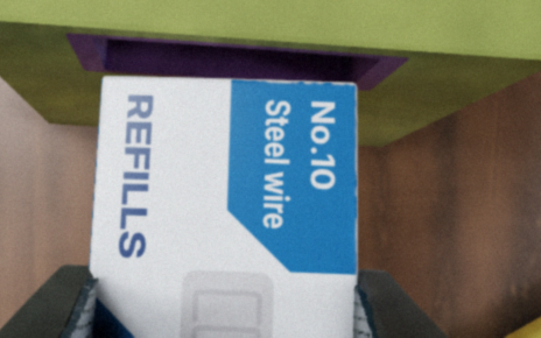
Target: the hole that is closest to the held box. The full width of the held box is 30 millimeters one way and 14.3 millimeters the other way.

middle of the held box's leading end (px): (229, 89)
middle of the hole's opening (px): (232, 64)
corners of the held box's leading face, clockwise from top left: (100, 73), (358, 81), (343, 103), (118, 96)
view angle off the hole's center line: 78°
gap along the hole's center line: 4 mm
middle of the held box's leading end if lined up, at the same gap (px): (230, 94)
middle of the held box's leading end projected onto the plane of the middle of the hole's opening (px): (231, 57)

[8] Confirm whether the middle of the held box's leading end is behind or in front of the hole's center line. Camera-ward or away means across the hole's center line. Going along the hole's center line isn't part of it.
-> in front

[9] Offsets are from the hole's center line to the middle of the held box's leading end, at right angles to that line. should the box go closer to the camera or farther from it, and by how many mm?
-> farther from the camera, 4 mm

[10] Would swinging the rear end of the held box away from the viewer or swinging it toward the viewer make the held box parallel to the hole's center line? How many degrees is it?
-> away, 1°

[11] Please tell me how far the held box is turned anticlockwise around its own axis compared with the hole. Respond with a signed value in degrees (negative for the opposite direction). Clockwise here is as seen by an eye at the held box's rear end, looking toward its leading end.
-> +4

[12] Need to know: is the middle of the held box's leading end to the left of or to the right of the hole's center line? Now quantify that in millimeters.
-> 0 mm

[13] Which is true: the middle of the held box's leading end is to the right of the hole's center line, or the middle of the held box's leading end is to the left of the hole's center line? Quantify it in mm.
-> 0 mm
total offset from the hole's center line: 4 mm
